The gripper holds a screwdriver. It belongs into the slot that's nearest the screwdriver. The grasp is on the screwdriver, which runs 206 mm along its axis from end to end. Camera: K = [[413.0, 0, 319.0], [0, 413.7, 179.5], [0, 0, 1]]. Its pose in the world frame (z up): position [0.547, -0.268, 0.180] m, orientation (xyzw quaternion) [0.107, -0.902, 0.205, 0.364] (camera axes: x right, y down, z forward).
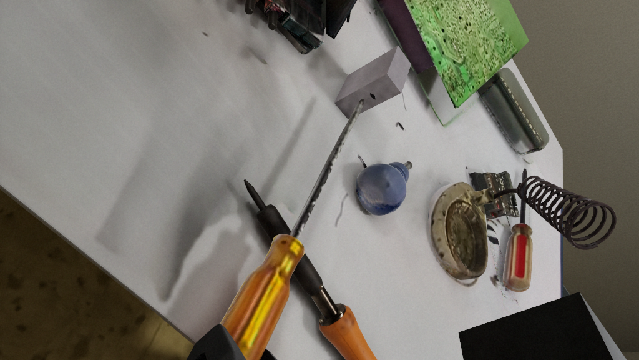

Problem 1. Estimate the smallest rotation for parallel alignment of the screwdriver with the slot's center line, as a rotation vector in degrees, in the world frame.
[3, -1, 1]
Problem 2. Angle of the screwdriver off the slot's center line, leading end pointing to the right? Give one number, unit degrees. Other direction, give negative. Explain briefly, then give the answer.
Leading end at (363, 99)
50 mm back along its center line: (339, 145)
If it were straight, that would be at (343, 145)
The difference has a component of 3.9 px to the left
At about 1.6 px/mm, that's 3.9 / 1.6 = 2.4 mm
Its tail end leans asin(2.4 / 50) = 3° that way, so its leading end points to the right
Final answer: +3
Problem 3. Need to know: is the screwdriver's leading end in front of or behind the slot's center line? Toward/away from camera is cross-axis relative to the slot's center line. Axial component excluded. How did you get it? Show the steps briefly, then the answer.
Leading end at (363, 99), slot at (372, 96)
Gap along the axis ≈ 11.1 mm
Pushed straight in, it lands at (367, 90)
Its miss has a component of 3.1 px toward the viewer
Scale that way ≈ 1.15 px/mm
Offset = 3.1 / 1.15 = 2.7 mm
Final answer: in front
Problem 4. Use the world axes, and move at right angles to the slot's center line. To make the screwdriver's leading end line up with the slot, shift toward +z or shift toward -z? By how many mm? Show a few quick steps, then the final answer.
Move to the right ≈ 5.5 mm, along [-0.77, 0.32, 0.56]
Move away from the viewer ≈ 2.6 mm, along [-0.51, 0.21, -0.83]
z: 5.5 × 0.56 + 2.6 × -0.83 = 0.9 mm
Final answer: +z, 0.9 mm
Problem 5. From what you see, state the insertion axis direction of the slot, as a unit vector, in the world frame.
[-0.38, -0.92, 0.00]
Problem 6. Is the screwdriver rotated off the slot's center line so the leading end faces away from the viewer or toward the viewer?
toward
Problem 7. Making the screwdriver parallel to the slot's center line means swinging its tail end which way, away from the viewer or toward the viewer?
toward
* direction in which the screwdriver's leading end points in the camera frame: [0.37, -0.70, 0.61]
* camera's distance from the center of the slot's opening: 30.7 cm
